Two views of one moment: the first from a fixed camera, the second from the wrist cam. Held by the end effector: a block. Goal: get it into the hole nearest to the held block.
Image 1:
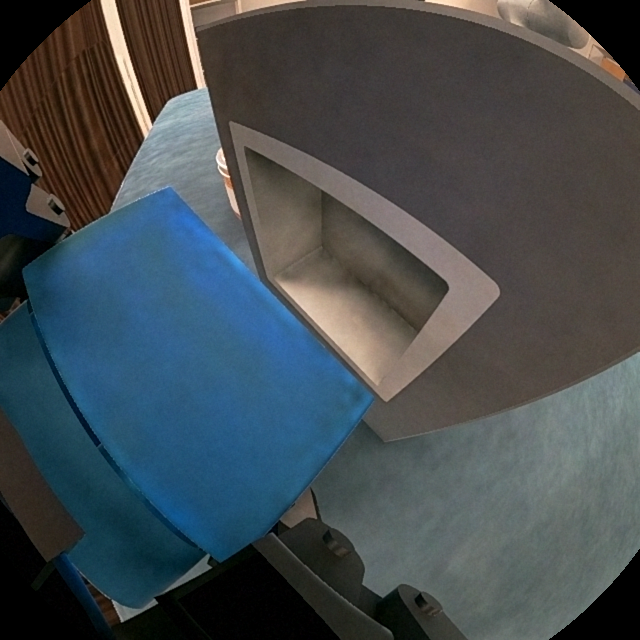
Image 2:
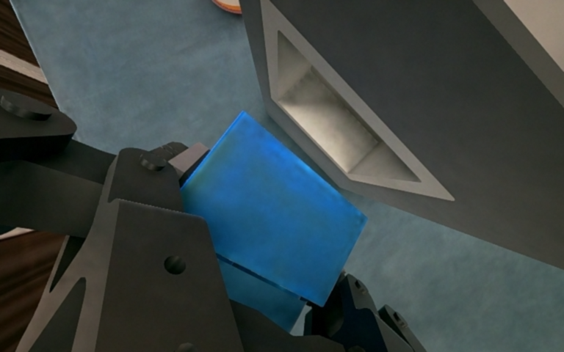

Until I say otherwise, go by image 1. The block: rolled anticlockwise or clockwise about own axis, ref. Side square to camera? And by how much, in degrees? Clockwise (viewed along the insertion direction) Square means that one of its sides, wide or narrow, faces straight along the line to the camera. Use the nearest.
anticlockwise, 13°
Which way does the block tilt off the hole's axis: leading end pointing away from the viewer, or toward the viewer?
away
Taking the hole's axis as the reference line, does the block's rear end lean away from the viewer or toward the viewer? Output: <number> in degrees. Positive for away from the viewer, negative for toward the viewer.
-18
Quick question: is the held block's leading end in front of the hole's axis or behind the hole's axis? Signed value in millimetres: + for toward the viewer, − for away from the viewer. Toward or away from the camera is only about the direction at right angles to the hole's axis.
0.5
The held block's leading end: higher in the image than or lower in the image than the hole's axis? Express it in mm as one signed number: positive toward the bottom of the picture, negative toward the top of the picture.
-0.4
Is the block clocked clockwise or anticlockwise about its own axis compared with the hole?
clockwise
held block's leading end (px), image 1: (234, 339)
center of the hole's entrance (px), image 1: (319, 279)
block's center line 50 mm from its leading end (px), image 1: (97, 457)
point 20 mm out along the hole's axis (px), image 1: (266, 317)
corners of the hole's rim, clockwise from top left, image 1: (243, 144), (451, 286), (377, 386), (273, 278)
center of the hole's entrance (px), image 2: (325, 128)
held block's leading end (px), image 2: (280, 172)
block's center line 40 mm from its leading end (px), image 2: (232, 244)
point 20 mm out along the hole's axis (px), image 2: (296, 157)
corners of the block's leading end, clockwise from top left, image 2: (243, 109), (369, 219), (296, 198), (221, 141)
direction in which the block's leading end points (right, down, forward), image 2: [0.54, -0.81, 0.22]
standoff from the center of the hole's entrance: 31.1 mm
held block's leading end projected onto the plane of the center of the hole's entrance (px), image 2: (325, 128)
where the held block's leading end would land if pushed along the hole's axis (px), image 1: (319, 277)
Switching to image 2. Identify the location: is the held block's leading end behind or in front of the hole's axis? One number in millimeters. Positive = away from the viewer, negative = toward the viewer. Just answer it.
-0.6
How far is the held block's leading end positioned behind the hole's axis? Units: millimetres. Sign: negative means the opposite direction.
-0.6
